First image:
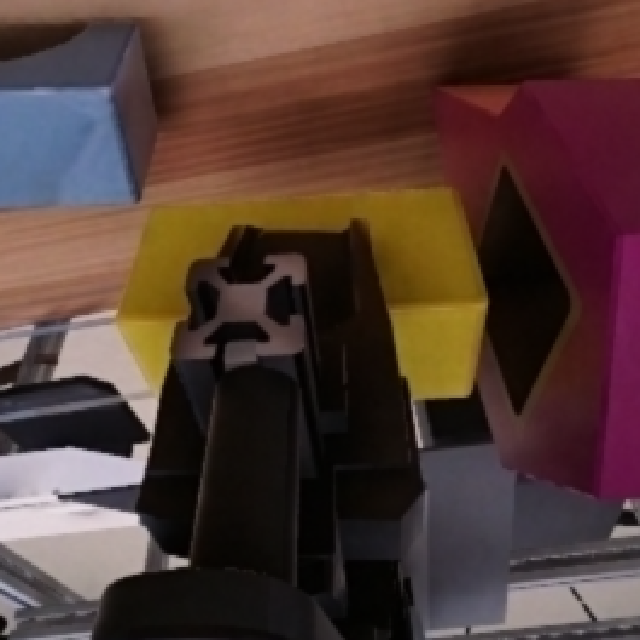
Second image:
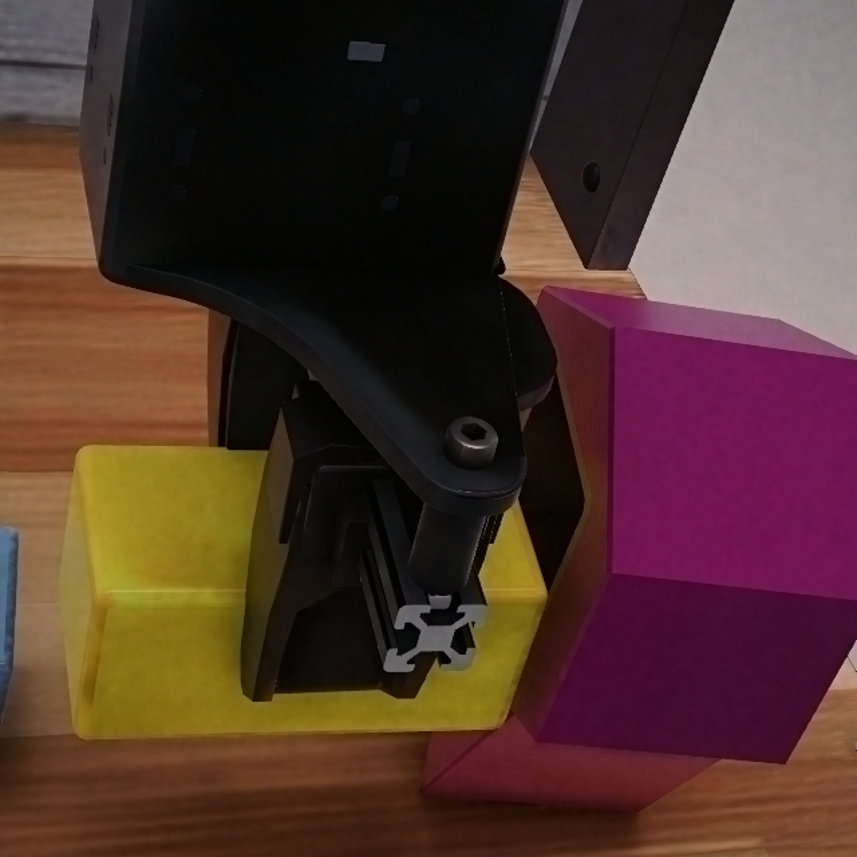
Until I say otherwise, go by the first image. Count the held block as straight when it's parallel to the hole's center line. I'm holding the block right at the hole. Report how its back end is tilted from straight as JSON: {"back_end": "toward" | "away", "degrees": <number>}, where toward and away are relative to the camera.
{"back_end": "away", "degrees": 6}

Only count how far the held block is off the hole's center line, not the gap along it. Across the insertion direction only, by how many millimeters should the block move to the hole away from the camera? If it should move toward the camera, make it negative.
-12.4 mm

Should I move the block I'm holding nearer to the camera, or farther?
I should move it nearer.
